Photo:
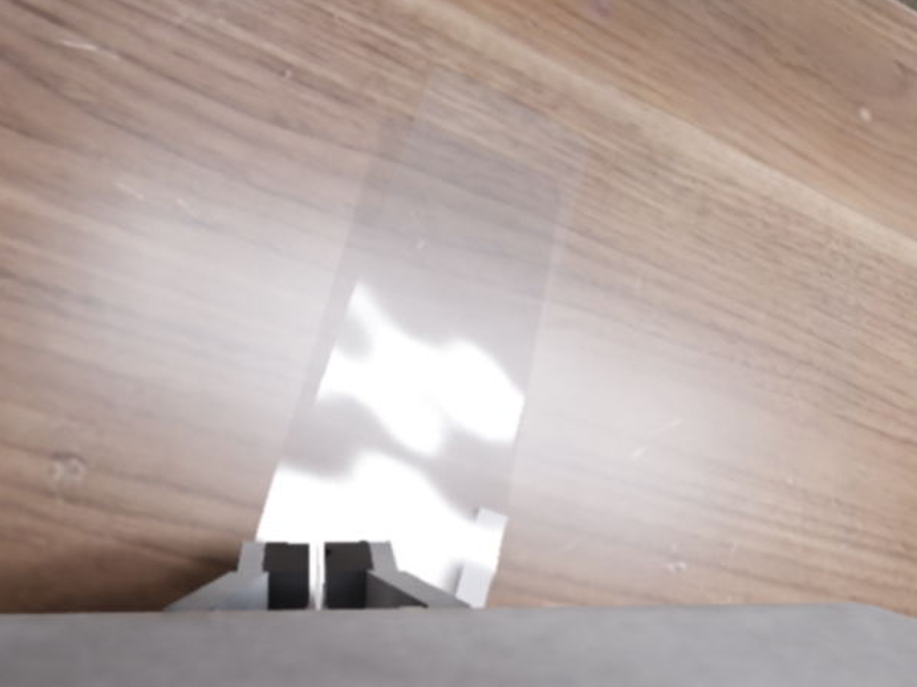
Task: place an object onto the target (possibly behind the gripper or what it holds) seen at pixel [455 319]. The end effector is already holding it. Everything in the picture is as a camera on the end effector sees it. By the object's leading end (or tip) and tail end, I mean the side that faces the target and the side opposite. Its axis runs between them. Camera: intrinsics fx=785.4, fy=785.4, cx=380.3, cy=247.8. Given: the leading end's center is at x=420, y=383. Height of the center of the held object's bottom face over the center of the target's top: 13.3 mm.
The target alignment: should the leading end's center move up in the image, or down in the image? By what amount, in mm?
Up, 14.8 mm

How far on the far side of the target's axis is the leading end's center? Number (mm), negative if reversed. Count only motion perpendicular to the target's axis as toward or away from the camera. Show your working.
Leading end at x=420, y=383, target at x=455, y=319
Gap along the axis ≈ 13.3 mm
Pushed straight on, it lands at x=401, y=386
Its miss has a component of 68.8 px toward the camera
Scale that way ≈ 3.18 px/mm
Offset = 68.8 / 3.18 = 21.6 mm
Answer: -21.6

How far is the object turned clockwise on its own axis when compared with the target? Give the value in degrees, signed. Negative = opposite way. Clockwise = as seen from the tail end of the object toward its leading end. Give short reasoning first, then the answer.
Across its leading end, its midline runs from x=313, y=346 to x=521, y=418
Matched to the target, that would run from x=314, y=343 to x=520, y=421
So it's rolled about 2° counterclockwise
Answer: -2

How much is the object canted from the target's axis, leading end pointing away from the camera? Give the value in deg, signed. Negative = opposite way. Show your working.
If it were straight, the object would be seen about 23° from end-on
It's seen about 23° from end-on
Its tail end leans 23 - 23 = 0°
Answer: 0

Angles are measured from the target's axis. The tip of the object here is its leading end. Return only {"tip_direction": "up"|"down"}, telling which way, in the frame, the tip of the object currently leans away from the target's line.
{"tip_direction": "down"}

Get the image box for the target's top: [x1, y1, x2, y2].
[260, 57, 600, 624]

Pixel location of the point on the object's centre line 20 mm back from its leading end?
x=448, y=367

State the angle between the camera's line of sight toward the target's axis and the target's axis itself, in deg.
27 degrees

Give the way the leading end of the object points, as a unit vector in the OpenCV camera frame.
[-0.30, 0.35, 0.89]

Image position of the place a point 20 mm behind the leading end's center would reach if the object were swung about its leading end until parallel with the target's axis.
x=452, y=378

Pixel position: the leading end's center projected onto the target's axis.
x=476, y=312
